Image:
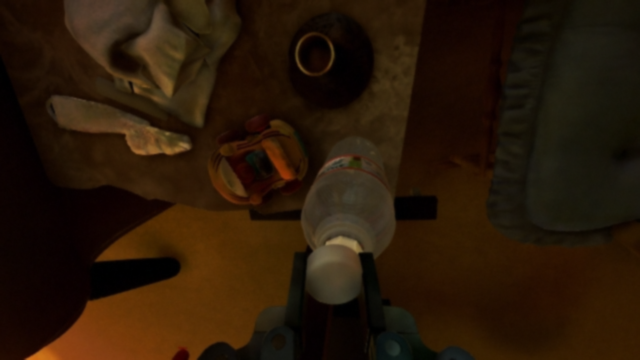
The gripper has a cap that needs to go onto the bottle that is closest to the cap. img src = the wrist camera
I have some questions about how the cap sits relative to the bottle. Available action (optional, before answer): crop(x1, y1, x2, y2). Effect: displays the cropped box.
crop(270, 210, 370, 310)
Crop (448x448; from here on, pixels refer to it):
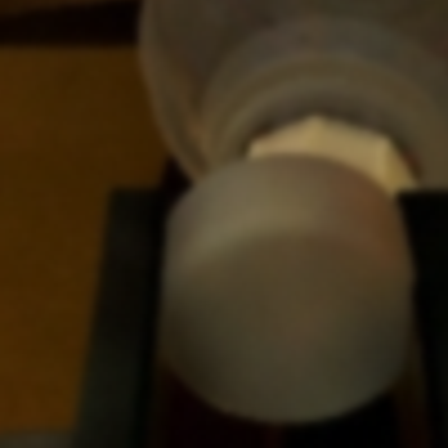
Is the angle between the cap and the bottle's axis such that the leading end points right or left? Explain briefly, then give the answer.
Leading end at (285, 257)
10 mm back along its center line: (289, 324)
If it were straight, that would be at (275, 322)
The difference has a component of 14.1 px right
At about 9.81 px/mm, that's 14.1 / 9.81 = 1.4 mm
Its back end leans asin(1.4 / 10) = 8° that way, so its leading end points left
=> Left
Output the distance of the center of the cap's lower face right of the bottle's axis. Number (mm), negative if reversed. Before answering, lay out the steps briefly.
Leading end at (285, 257), bottle at (321, 235)
Gap along the axis ≈ 5.9 mm
Pushed straight on, it lands at (291, 223)
Its miss has a component of 31.6 px left
Scale that way ≈ 8.73 px/mm
Offset = 31.6 / 8.73 = 3.6 mm
=> -3.6
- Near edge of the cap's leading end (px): (300, 151)
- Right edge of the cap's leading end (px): (412, 268)
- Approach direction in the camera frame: [0.16, -0.35, 0.92]
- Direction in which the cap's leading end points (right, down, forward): [0.02, -0.37, 0.93]
